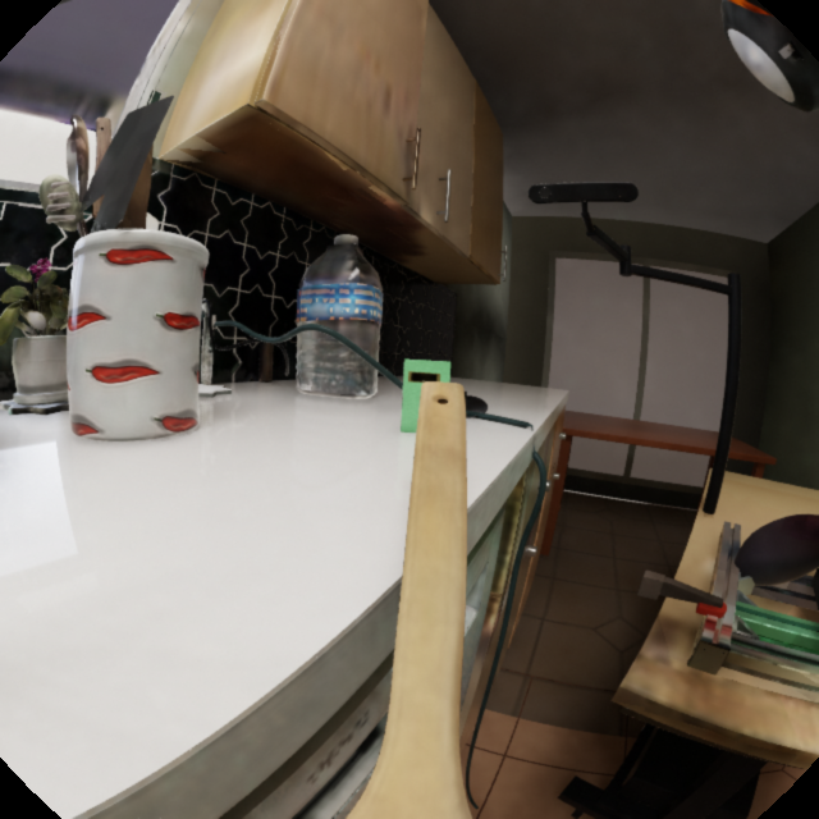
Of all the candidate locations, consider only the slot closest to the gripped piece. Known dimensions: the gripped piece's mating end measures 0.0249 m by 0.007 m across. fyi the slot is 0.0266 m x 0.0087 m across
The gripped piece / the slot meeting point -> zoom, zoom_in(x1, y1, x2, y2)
zoom_in(350, 290, 560, 500)
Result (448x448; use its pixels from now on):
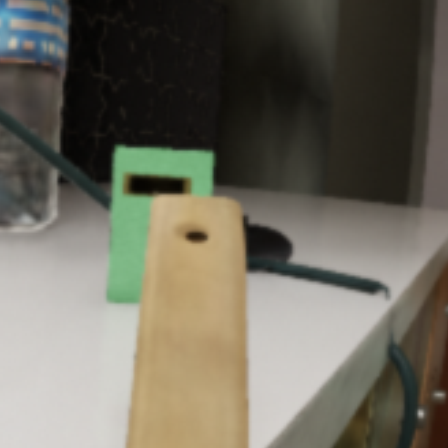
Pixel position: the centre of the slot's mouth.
(157, 185)
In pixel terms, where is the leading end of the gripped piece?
(196, 204)
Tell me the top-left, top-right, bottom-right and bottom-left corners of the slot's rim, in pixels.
(129, 175), (185, 178), (184, 196), (128, 193)
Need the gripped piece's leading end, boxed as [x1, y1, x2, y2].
[158, 192, 233, 216]
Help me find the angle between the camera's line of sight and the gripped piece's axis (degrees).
29
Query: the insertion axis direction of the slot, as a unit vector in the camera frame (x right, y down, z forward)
[-0.03, -0.14, 0.99]
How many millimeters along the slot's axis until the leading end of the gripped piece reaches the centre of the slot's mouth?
Can't tell exactly when looking along the axis: roughly 135 to 173 mm. A look from the side would help.
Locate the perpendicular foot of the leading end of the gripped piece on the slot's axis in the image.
(195, 217)
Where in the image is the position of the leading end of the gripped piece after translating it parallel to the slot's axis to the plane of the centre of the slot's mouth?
(157, 178)
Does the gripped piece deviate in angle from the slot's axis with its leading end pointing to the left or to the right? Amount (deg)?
7° right
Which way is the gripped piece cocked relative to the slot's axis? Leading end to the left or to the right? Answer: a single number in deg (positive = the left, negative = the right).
-7
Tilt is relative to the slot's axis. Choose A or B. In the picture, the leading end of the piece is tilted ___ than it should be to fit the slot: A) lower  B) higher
B
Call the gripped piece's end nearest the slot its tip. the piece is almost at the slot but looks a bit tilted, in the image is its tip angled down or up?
its tip is angled up.
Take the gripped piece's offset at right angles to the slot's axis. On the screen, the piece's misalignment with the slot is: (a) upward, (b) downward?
(a) upward
